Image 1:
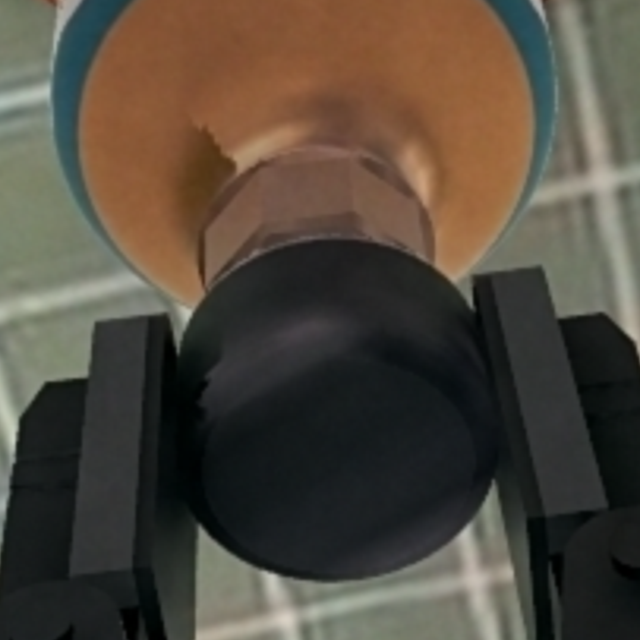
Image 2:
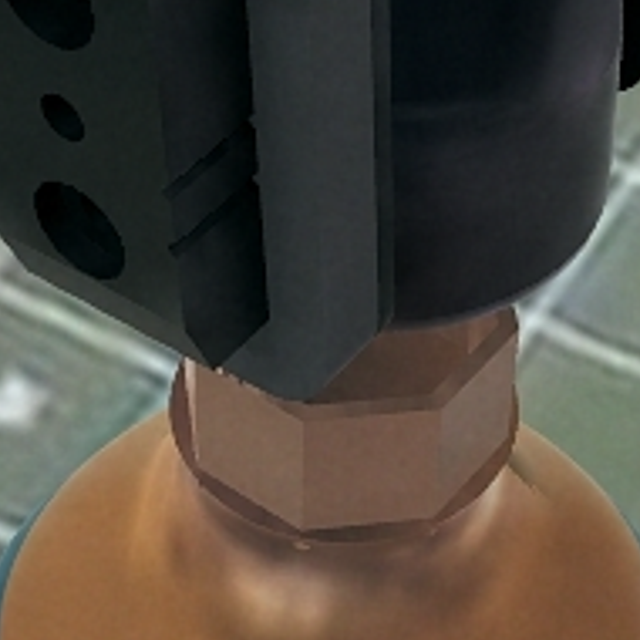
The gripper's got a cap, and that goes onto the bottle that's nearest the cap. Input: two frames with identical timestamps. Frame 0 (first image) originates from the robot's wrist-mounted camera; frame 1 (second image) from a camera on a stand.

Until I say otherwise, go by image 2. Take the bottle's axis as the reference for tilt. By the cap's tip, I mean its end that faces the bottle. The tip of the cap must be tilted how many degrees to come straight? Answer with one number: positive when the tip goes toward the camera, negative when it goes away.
-3°
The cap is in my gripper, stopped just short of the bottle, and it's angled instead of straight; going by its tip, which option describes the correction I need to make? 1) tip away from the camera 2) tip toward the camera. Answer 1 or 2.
1
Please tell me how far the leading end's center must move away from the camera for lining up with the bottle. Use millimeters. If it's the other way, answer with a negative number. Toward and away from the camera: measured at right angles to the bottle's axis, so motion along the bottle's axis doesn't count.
2.3
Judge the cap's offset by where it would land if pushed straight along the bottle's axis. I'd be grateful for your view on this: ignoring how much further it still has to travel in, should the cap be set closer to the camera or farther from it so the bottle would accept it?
farther
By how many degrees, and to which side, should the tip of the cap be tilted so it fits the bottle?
3° to the left
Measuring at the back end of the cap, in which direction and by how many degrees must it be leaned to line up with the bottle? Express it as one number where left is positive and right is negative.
-3°
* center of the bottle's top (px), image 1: (322, 312)
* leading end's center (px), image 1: (330, 352)
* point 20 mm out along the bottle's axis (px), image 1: (331, 423)
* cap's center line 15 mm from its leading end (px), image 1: (337, 451)
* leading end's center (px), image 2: (383, 191)
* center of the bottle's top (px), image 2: (348, 294)
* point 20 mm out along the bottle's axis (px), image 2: (357, 81)
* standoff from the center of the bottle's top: 12.4 mm
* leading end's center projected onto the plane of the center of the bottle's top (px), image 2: (376, 319)
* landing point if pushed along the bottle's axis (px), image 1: (325, 287)
